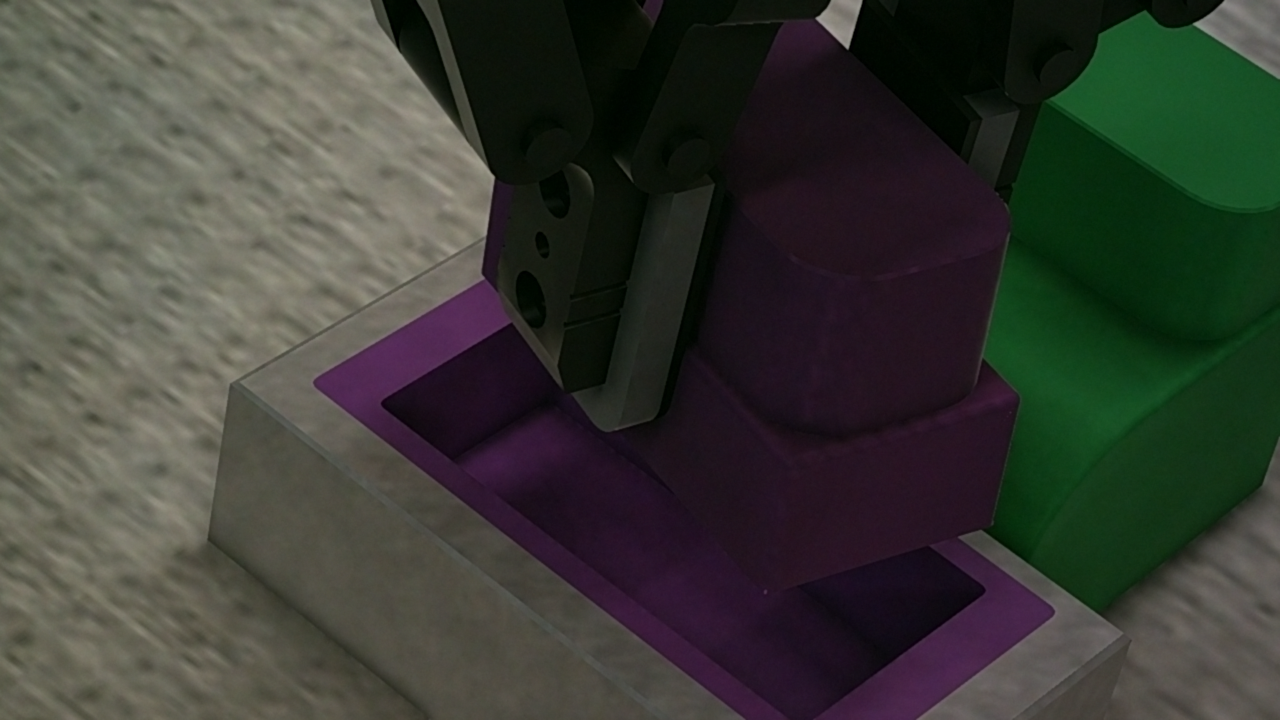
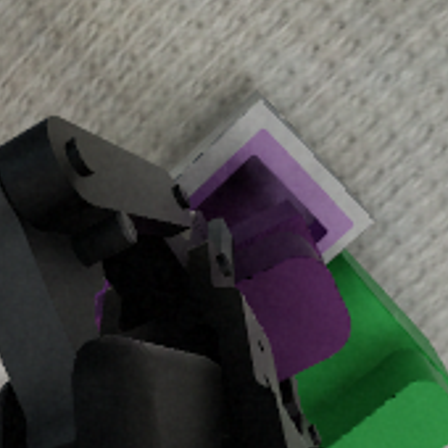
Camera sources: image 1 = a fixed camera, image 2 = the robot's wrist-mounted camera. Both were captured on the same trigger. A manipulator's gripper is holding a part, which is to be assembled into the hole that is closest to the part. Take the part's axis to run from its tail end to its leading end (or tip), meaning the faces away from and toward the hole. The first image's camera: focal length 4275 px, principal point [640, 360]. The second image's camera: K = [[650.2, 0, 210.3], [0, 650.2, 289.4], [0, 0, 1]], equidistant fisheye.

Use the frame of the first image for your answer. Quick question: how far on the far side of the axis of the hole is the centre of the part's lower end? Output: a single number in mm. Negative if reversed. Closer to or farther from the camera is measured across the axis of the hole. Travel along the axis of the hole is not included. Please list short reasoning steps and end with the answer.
The first image: leading end at [730, 395], hole at [681, 496]
The second image: leading end at [215, 292], hole at [215, 264]
Let g be the gap along the axis, d the offset away from the first image's camera, and s the offset to the right in the first image
s ≈ 2.6 mm
In the first image it looks 12.5 mm out along the axis: 0.73 g + 0.68 d = 12.5
In the second image it looks 0.2 mm across the axis (right is positive): 0.98 d - 0.22 s = 0.2
Solving: g = 16.4 mm, d = 0.8 mm
Answer: 0.8
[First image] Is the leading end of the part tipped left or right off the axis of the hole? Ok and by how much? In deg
Right, 3 deg
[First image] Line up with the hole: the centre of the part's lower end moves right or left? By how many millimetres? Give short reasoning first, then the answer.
Leading end at [730, 395], hole at [681, 496]
Gap along the axis ≈ 16.3 mm
Pushed straight in, it lands at [704, 497]
Its miss has a component of 22.7 px right
Scale that way ≈ 8.61 px/mm
Offset = 22.7 / 8.61 = 2.6 mm
Answer: Left, 2.6 mm
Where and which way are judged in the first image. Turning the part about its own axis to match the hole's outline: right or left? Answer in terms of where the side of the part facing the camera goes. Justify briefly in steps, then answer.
Across its leading end, its midline runs from [614, 427] to [842, 363]
Matched to the hole, that would run from [641, 450] to [815, 342]
So it's rolled about 17° left
Answer: Right
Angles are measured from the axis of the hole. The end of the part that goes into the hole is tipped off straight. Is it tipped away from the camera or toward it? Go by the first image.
toward
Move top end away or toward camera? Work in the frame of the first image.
toward
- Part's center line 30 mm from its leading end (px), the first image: [768, 180]
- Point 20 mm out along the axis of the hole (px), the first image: [712, 369]
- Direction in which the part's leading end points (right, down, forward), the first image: [-0.13, 0.79, 0.60]
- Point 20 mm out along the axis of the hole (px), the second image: [214, 288]
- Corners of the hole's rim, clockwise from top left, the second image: [104, 296], [254, 153], [329, 232], [180, 363]
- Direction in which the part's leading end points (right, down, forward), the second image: [-0.07, -0.34, 0.94]
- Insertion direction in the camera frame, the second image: [0.01, -0.38, 0.93]
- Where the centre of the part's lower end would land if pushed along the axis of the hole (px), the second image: [215, 272]
